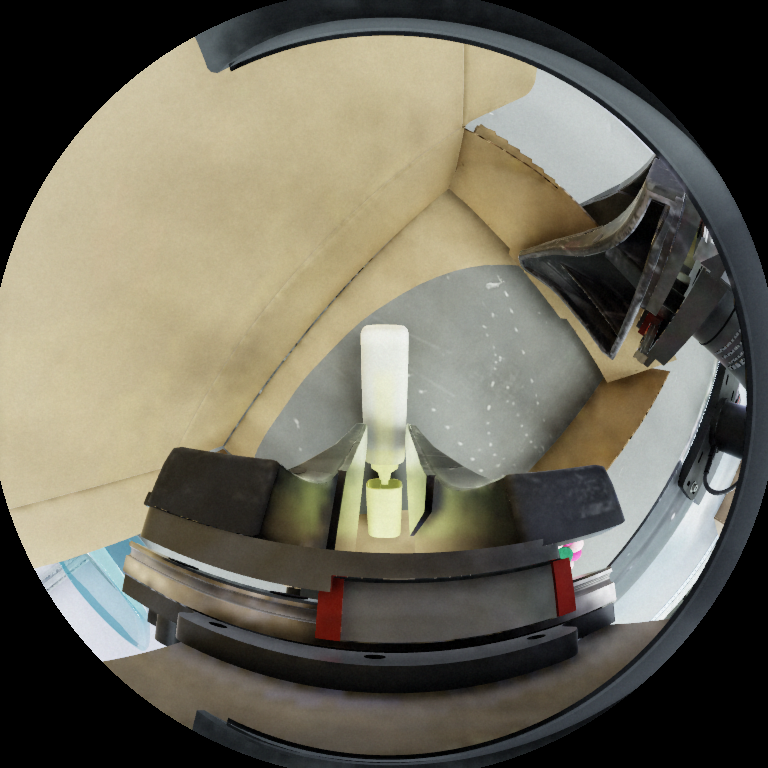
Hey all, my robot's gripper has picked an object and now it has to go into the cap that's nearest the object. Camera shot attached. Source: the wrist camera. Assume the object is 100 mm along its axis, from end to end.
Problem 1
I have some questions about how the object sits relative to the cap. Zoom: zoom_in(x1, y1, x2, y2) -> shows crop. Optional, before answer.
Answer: zoom_in(330, 420, 430, 520)
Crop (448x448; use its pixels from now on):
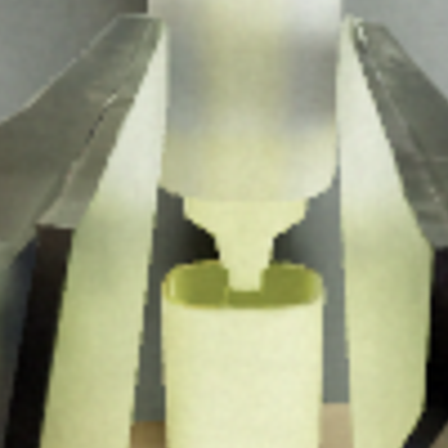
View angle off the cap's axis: 62°
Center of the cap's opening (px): [242, 285]
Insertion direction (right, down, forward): [0.01, 0.99, 0.13]
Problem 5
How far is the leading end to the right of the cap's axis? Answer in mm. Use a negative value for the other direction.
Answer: 0.3
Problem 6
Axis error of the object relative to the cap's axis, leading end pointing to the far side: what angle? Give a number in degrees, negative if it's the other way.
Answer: 16
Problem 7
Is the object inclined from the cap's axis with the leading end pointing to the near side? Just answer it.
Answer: No
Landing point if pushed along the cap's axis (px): [244, 296]
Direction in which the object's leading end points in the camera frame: [0.00, 0.92, 0.40]
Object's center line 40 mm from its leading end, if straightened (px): [242, 22]
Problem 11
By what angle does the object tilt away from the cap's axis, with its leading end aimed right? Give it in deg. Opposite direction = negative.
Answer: 0
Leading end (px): [244, 286]
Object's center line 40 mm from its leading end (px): [245, 58]
